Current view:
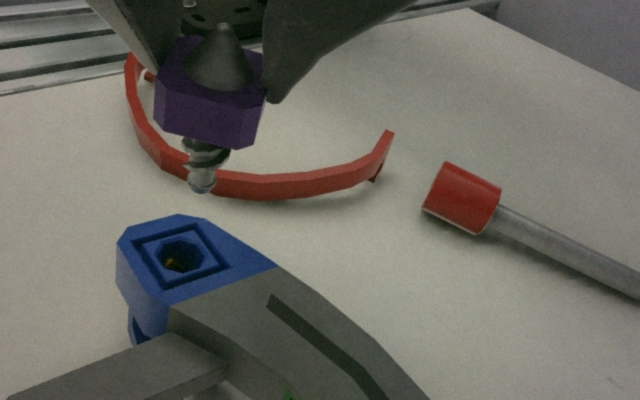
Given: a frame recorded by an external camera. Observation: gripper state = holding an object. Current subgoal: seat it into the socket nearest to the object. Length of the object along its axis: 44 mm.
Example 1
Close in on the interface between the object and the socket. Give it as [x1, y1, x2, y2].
[20, 50, 310, 340]
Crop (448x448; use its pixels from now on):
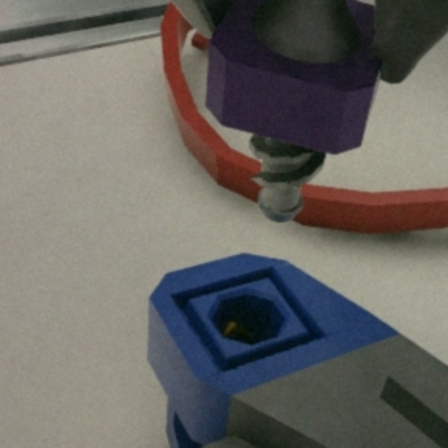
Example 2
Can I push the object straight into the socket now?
No. Tilt the object's rear end 7 degrees further from the camera, pivoting on its leading end. Move the object 2.6 mm to the left and 2.8 mm further from the camera. Then push it straight in.
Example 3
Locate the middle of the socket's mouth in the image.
[249, 315]
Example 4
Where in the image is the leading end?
[278, 211]
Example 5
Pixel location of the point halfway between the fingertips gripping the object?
[302, 74]
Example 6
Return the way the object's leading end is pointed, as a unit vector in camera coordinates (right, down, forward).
[-0.25, 0.68, 0.69]
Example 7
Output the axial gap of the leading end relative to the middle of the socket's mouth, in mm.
26.1 mm
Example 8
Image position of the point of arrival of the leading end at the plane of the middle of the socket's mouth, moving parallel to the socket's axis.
[262, 328]
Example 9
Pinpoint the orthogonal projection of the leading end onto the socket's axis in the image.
[263, 198]
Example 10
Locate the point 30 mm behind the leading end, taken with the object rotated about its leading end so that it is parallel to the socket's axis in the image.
[303, 40]
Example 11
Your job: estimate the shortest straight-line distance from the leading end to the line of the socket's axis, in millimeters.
3.8 mm
